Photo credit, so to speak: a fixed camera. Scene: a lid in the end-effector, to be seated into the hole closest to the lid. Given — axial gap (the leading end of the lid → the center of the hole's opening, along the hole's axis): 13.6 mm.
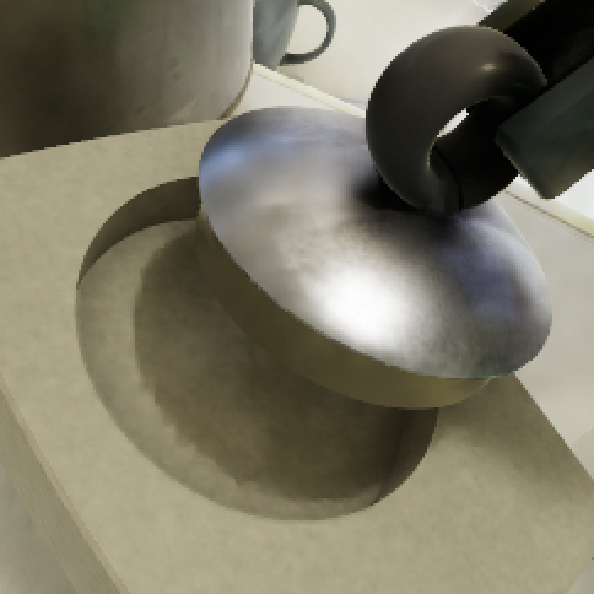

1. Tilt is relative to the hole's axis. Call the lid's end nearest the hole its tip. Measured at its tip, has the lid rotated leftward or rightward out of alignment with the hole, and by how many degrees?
Rightward, 7°
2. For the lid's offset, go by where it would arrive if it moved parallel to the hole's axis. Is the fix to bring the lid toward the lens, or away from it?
Toward the lens, 13.7 mm.
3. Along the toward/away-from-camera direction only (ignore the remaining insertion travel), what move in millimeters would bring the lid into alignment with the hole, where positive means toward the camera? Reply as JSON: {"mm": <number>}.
{"mm": 13.7}
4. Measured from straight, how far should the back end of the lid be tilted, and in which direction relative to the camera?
5°, toward the camera
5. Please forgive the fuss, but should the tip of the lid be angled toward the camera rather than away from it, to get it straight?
No
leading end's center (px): (360, 268)
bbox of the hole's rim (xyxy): [75, 175, 439, 521]
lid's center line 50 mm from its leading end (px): (499, 57)
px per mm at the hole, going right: 5.1
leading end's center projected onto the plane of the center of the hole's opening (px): (328, 306)
